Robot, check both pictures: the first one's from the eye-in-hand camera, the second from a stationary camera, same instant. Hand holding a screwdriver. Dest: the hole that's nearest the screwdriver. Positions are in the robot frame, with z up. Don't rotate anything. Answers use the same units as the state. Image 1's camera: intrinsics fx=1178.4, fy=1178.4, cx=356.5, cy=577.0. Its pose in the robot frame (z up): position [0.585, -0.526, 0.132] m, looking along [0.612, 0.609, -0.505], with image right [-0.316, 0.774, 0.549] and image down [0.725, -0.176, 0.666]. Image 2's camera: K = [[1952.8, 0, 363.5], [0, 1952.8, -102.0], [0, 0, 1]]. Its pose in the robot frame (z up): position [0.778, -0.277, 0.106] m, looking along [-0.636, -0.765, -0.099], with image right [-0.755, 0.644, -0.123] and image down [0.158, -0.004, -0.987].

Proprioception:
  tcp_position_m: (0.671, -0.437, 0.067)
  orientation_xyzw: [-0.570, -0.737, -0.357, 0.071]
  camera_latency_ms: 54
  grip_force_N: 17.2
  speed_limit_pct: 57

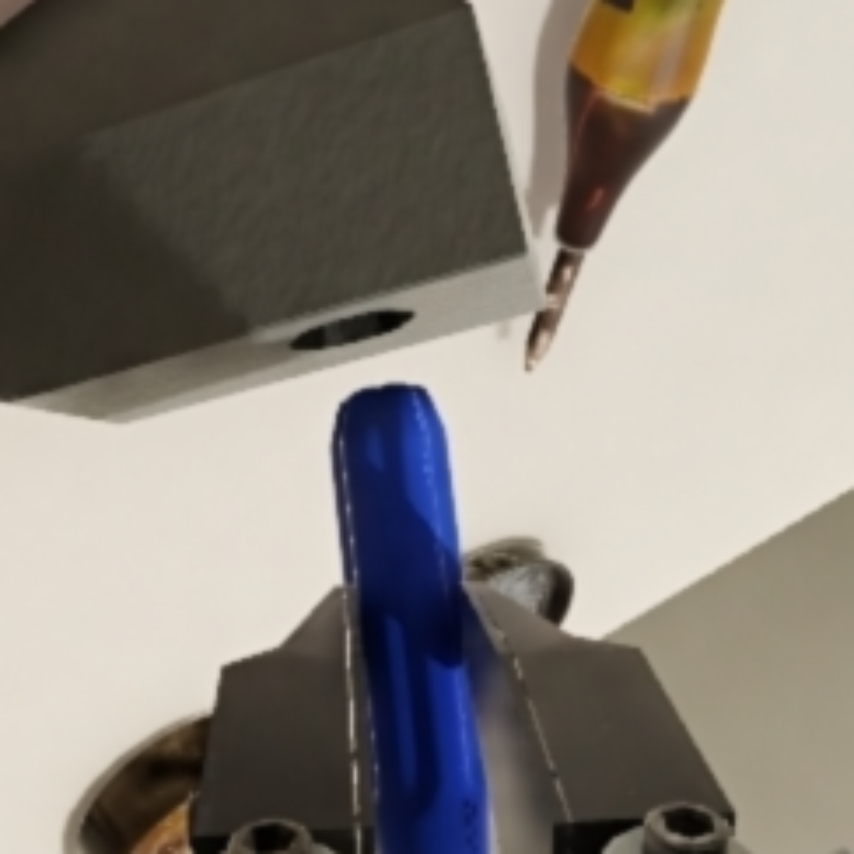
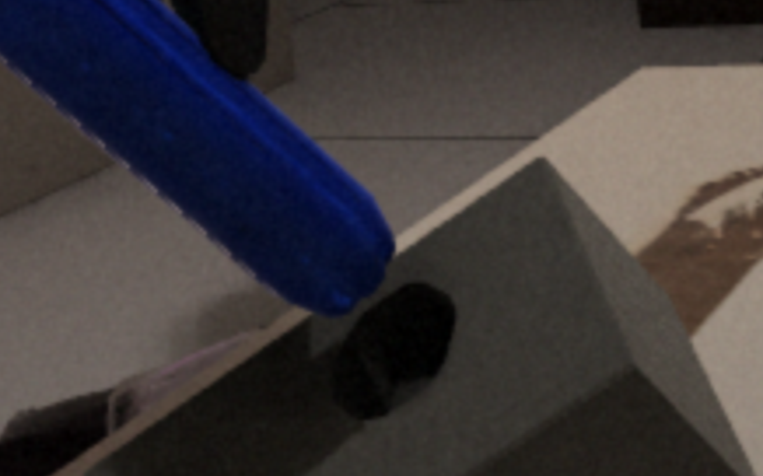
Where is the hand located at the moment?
(0.671, -0.437, 0.067)
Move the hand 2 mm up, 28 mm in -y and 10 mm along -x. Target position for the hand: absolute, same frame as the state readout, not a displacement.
(0.661, -0.465, 0.069)
